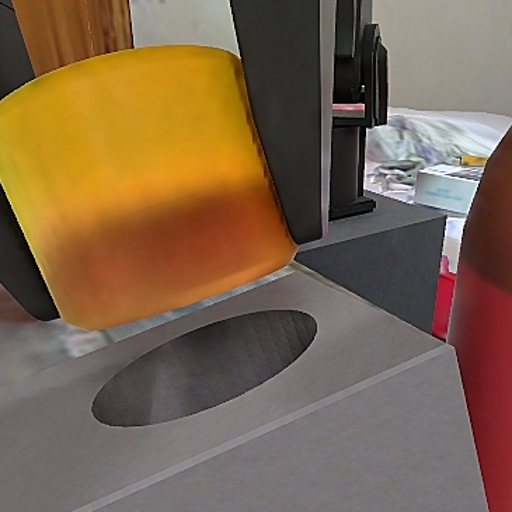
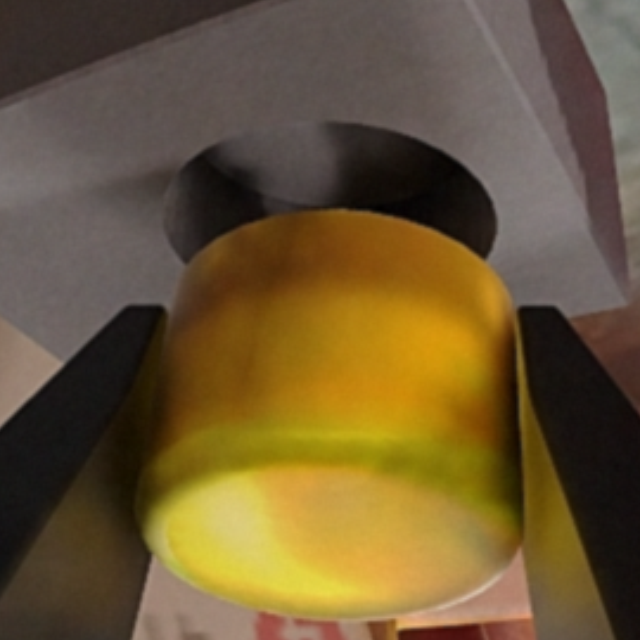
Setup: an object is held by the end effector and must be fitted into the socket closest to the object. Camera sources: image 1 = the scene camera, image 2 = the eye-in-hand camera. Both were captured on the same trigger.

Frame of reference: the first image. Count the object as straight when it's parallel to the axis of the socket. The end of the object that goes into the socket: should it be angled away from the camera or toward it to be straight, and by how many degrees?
Away from the camera, 7°
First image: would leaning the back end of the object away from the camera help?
no
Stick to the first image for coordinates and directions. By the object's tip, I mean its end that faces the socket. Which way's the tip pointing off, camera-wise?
Toward the camera.
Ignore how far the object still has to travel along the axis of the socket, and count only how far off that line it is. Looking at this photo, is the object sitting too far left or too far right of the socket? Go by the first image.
It's sitting too far right.
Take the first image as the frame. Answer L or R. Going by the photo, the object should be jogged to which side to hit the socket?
L
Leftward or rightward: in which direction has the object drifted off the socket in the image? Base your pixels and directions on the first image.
Rightward
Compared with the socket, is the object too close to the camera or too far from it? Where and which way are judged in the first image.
Too close
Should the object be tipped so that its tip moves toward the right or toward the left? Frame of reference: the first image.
Its tip should move toward the right.
